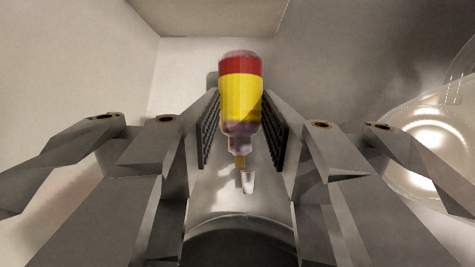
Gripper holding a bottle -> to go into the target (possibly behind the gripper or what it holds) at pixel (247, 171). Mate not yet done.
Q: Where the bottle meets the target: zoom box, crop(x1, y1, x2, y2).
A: crop(200, 100, 300, 200)
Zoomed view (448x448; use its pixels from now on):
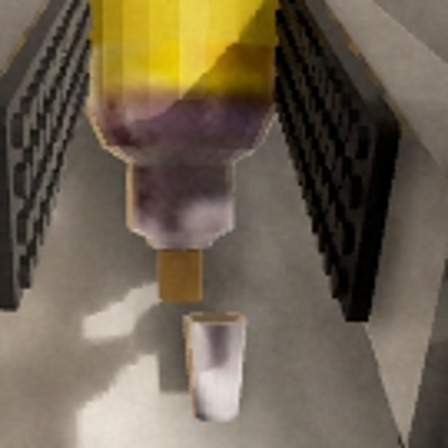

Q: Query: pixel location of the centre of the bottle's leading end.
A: [180, 297]

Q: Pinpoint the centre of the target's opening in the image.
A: [215, 318]

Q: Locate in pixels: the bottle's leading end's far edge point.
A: [180, 293]

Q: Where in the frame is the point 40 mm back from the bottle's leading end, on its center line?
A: [181, 56]

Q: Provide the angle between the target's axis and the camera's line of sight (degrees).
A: 79 deg

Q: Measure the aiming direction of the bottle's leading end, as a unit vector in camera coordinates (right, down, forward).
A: [-0.01, 1.00, 0.01]

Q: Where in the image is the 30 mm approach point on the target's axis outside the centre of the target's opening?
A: [215, 141]

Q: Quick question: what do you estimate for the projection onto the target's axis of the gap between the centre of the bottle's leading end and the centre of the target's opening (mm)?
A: 3.9 mm

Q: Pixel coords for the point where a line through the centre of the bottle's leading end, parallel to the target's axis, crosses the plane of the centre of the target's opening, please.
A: [180, 321]

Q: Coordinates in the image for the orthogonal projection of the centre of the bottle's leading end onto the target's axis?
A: [215, 294]

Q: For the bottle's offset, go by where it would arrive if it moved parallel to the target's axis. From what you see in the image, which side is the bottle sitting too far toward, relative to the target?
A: The left

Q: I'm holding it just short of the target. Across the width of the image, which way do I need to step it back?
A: To the right.

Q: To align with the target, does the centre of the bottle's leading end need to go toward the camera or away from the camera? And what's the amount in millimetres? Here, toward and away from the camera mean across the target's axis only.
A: Unclear from this view: probably between 6.0 mm toward and 6.0 mm away. I'd look again from closer, or from another side.
